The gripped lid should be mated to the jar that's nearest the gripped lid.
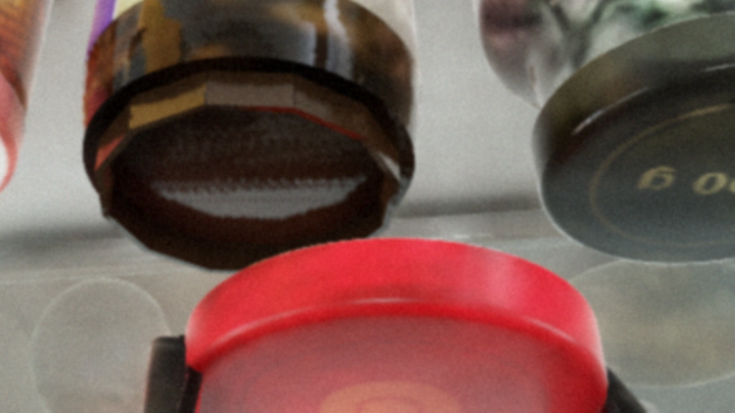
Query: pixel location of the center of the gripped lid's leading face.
[385, 345]

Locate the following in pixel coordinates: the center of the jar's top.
[245, 200]

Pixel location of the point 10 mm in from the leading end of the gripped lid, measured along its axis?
[389, 404]

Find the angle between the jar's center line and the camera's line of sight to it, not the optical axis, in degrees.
56

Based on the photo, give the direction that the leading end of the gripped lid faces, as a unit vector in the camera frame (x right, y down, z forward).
[0.06, -0.77, 0.64]

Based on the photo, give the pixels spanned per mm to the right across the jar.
5.3

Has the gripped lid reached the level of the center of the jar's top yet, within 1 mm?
No

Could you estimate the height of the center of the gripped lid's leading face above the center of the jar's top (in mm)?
32

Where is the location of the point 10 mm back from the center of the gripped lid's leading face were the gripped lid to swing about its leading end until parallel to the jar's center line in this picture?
[389, 405]

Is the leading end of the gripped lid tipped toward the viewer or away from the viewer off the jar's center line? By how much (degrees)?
1° away

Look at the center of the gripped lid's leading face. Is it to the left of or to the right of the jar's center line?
Right

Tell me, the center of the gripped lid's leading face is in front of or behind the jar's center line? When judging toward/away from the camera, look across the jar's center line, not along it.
In front
